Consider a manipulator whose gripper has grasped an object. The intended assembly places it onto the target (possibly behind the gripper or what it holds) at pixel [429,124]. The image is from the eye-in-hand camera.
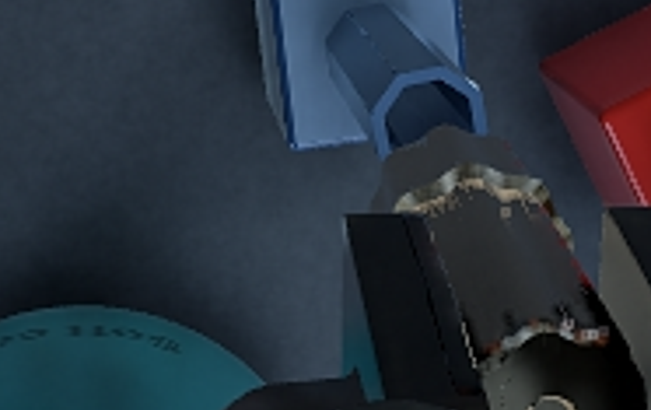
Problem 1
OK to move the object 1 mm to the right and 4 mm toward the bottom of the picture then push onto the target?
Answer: Not yet. That move goes the wrong way. Swing the object's rear end 5° toward the top of the picture, pivoting on its leading end. Move the object 1 mm to the right and 4 mm toward the top of the picture. Then slide it straight on.

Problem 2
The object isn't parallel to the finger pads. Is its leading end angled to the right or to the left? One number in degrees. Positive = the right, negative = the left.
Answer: 0
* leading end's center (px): [450, 202]
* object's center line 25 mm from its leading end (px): [490, 289]
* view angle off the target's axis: 15°
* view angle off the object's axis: 20°
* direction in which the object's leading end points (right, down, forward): [0.03, -0.32, 0.95]

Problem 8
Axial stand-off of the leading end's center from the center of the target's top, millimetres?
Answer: Hard to tell from nearly end-on: probably 10 to 34 mm. A side view would help.
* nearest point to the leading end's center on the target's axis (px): [462, 166]
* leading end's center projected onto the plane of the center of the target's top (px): [419, 157]
